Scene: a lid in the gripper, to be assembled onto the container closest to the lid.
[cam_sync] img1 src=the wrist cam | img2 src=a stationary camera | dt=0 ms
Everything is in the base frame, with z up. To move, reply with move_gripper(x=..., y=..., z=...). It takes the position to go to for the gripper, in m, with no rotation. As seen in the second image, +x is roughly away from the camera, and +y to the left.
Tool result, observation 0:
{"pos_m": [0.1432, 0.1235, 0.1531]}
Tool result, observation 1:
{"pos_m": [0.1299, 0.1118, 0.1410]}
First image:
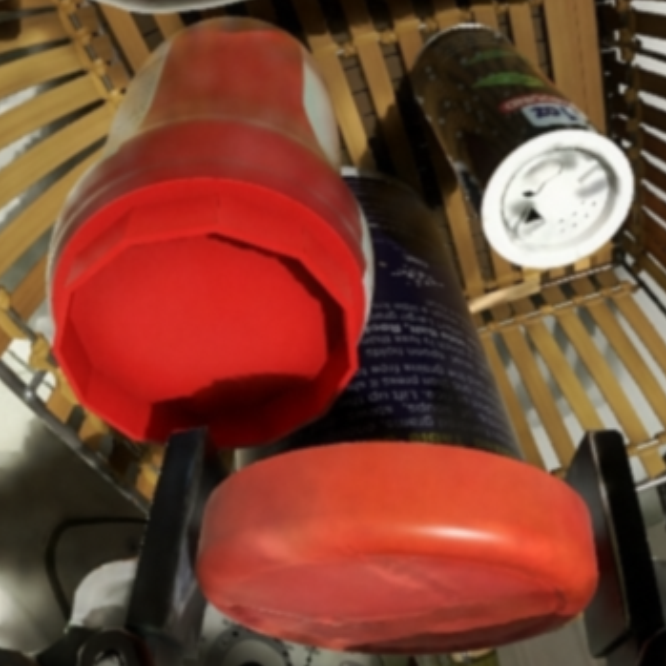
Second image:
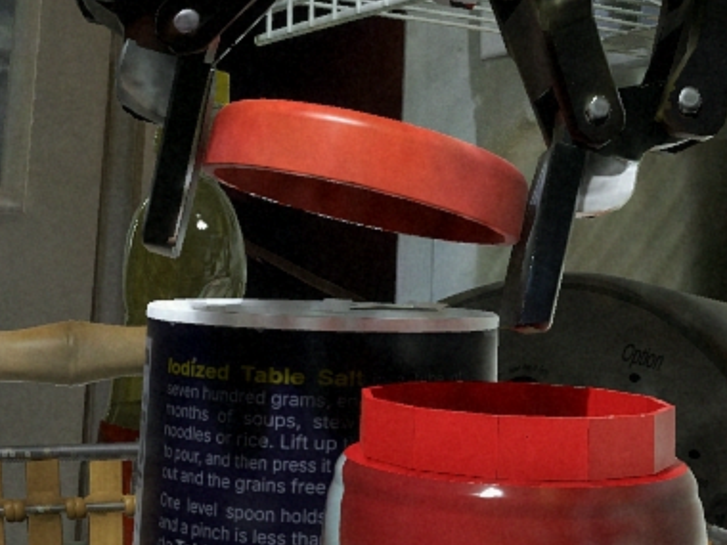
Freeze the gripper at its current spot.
move_gripper(x=0.1299, y=0.1118, z=0.1410)

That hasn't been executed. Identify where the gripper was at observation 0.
[0.1432, 0.1235, 0.1531]
